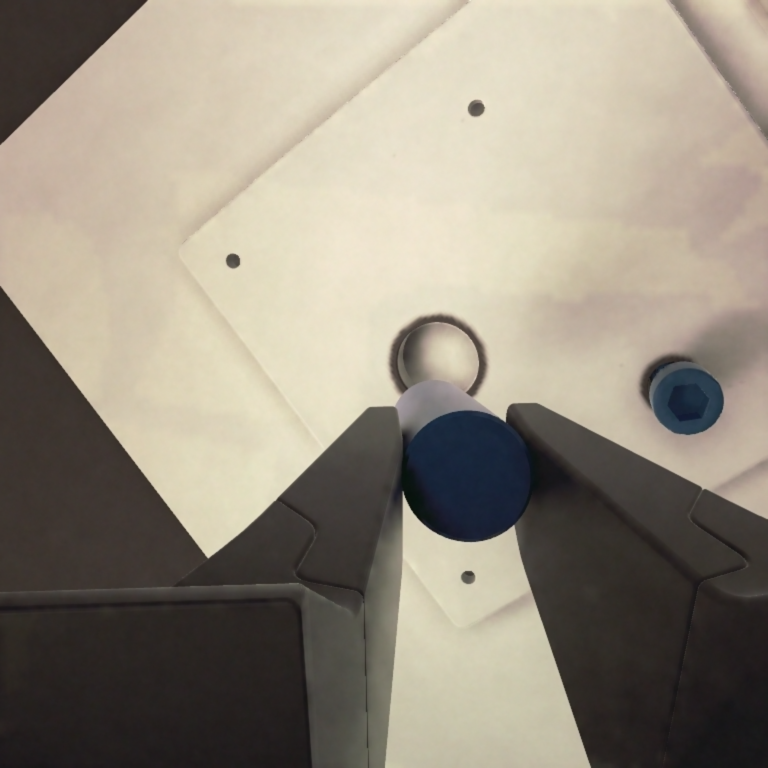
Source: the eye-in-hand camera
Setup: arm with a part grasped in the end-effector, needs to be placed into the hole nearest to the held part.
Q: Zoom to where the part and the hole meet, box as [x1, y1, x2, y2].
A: [210, 280, 550, 620]
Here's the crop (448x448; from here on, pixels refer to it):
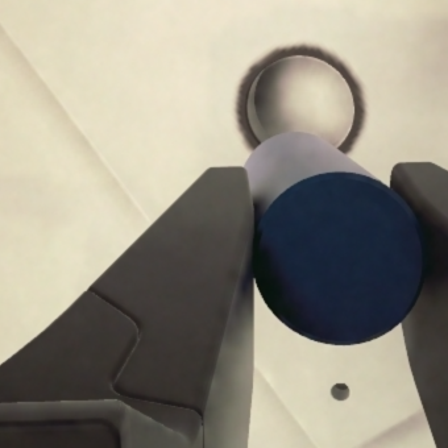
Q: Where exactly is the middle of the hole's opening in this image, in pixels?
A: [299, 110]
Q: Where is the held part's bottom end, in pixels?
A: [296, 189]
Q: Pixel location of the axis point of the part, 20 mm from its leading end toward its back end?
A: [310, 211]
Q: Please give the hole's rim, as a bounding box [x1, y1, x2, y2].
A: [246, 56, 353, 162]
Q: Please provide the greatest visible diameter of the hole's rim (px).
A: 109
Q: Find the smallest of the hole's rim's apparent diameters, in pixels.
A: 105
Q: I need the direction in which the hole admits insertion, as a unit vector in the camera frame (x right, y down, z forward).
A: [0.19, -0.21, 0.96]
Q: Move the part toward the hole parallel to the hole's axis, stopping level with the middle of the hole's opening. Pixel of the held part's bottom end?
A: [320, 138]
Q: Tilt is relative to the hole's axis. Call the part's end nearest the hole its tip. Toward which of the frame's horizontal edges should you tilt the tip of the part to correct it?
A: Toward the top edge
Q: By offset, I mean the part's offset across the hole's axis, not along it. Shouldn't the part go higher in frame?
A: Yes
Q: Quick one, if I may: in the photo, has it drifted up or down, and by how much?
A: Down, 4.8 mm
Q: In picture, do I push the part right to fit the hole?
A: No
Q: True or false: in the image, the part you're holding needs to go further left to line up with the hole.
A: True
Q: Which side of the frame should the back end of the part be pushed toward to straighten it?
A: Left
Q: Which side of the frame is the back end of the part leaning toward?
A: Right
